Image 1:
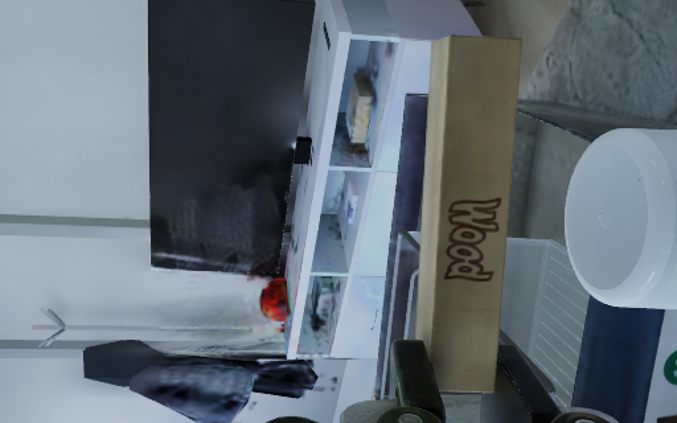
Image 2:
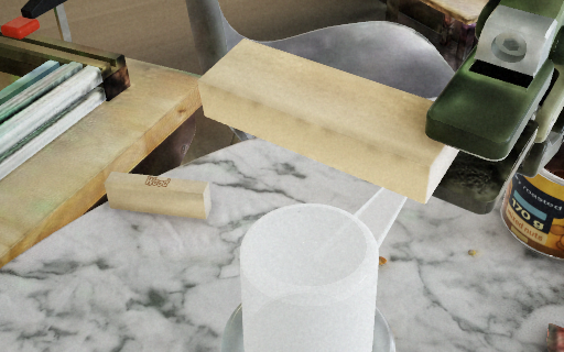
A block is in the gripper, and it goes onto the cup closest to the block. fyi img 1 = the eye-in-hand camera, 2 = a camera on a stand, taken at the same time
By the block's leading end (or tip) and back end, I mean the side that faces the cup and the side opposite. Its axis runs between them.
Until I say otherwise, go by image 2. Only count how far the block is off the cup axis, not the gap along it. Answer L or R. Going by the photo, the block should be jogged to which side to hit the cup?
L
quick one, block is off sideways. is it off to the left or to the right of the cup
to the right
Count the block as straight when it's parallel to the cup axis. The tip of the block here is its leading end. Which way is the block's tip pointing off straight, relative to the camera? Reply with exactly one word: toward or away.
away
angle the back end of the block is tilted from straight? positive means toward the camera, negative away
+8.9°
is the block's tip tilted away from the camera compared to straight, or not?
yes
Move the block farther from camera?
No
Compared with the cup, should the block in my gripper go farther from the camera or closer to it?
It should go closer to the camera.
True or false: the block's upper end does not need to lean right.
false
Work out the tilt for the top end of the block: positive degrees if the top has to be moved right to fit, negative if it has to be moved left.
+2.2°
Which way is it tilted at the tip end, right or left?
right
